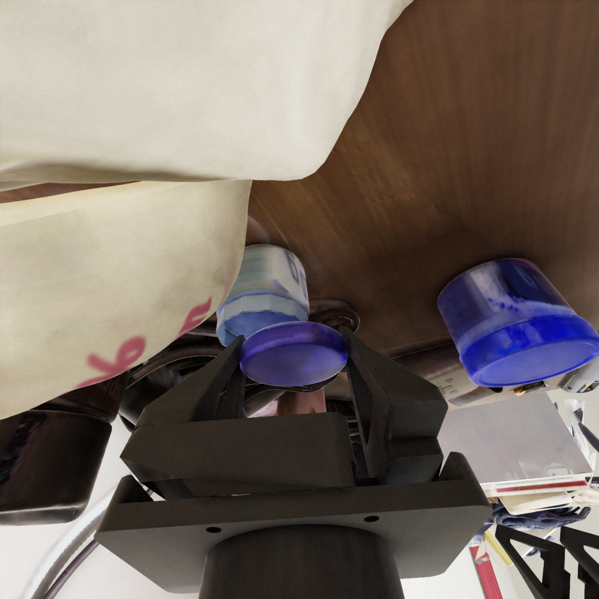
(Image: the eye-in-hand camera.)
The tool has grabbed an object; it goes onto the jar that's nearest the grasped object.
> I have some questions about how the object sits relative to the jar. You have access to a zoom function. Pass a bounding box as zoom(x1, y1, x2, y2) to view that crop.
zoom(140, 160, 430, 450)
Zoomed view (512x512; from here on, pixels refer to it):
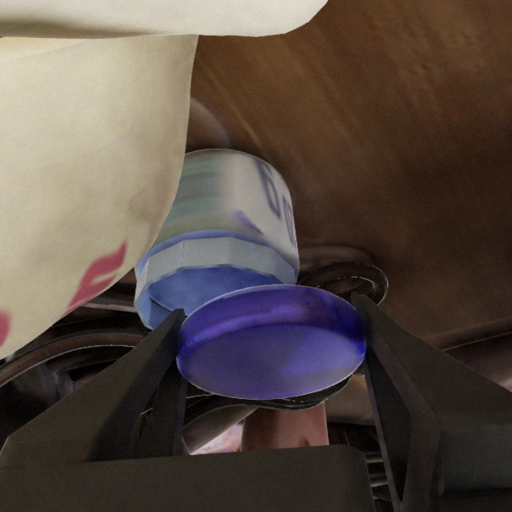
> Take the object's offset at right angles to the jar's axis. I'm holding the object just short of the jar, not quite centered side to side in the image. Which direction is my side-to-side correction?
Leftward.
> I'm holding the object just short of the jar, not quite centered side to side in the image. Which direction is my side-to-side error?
Rightward.
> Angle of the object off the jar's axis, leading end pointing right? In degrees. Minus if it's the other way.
0
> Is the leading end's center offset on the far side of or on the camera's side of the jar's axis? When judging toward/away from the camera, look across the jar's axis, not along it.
far side
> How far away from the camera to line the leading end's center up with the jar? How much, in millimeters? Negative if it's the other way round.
-3
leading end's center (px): (272, 329)
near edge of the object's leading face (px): (275, 280)
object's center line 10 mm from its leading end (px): (273, 357)
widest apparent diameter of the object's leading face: 177 px
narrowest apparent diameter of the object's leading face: 85 px
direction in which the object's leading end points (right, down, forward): [-0.06, -0.78, 0.62]
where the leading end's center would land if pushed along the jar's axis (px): (271, 313)
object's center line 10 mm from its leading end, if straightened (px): (273, 357)
